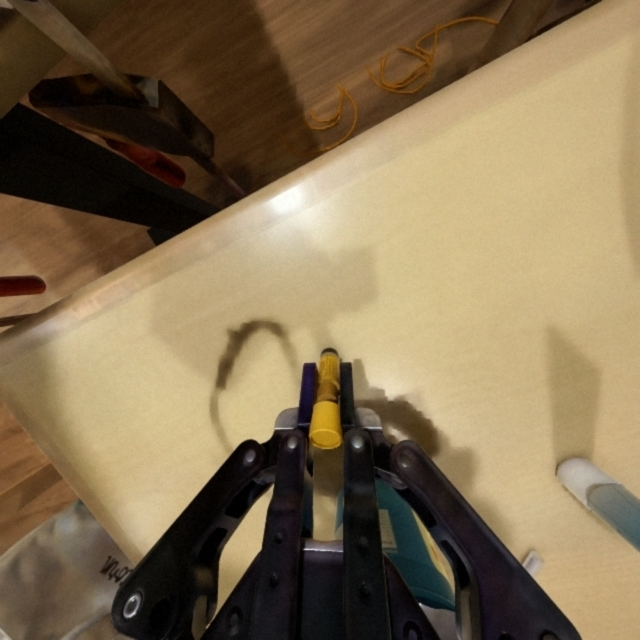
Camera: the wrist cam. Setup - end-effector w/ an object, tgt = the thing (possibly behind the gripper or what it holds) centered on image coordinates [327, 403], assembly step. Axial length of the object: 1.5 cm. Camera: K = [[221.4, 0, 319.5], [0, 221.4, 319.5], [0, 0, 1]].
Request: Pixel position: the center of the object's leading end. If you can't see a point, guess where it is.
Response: (326, 410)
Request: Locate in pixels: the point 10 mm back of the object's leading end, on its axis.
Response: (325, 428)
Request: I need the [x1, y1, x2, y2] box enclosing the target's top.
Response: [316, 393, 338, 413]
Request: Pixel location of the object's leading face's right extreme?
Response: (342, 411)
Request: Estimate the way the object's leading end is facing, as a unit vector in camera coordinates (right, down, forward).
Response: [0.07, -0.52, 0.85]
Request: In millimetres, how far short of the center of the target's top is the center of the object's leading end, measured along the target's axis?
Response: 3 mm
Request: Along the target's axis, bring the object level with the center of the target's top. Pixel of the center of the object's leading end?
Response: (327, 406)
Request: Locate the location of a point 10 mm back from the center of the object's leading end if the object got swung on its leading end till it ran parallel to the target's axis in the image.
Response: (326, 423)
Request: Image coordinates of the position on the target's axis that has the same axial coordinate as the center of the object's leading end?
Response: (326, 407)
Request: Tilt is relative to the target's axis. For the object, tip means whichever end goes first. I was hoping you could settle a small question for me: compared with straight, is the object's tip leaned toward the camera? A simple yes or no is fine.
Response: Yes
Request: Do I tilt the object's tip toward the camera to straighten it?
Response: No.
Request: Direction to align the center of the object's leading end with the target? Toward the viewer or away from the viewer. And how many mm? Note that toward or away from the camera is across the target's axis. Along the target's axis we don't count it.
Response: toward, 2 mm
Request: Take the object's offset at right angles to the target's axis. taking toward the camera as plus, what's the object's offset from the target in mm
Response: -2 mm
